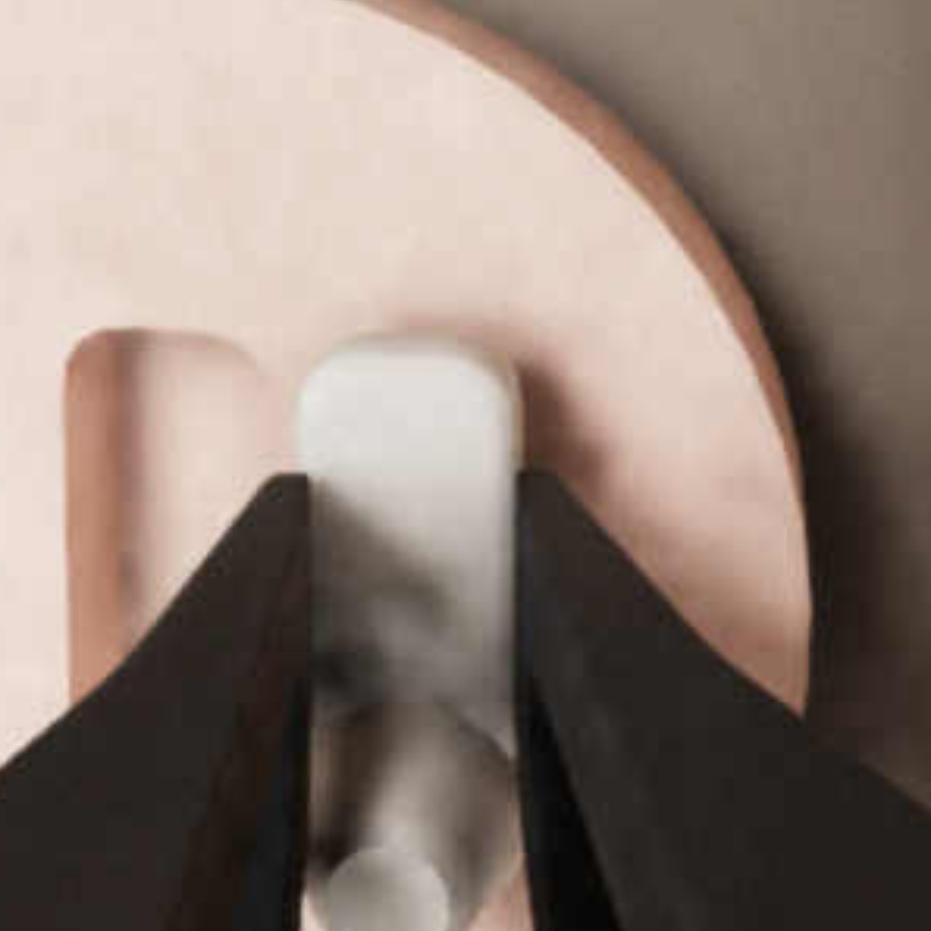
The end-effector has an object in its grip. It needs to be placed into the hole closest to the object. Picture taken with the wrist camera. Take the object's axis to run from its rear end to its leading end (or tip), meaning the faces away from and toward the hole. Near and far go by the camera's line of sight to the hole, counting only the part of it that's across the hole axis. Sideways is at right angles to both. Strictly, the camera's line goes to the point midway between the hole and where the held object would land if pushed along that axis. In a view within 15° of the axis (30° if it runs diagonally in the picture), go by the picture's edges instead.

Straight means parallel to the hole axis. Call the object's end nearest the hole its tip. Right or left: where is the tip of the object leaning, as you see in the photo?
left

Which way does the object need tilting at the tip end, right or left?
Right

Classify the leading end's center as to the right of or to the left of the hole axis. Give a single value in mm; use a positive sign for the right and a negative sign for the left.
17

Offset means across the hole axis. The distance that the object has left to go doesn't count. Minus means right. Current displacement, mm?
-17 mm

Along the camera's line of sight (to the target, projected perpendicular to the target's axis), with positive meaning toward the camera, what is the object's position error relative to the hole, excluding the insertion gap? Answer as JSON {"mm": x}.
{"mm": 17}
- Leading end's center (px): (419, 602)
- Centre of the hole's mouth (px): (173, 595)
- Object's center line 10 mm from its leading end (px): (402, 662)
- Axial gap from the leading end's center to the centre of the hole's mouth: 6 mm
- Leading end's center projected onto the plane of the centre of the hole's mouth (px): (435, 573)
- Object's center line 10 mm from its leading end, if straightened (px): (390, 661)
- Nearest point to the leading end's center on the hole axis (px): (147, 624)
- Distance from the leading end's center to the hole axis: 24 mm
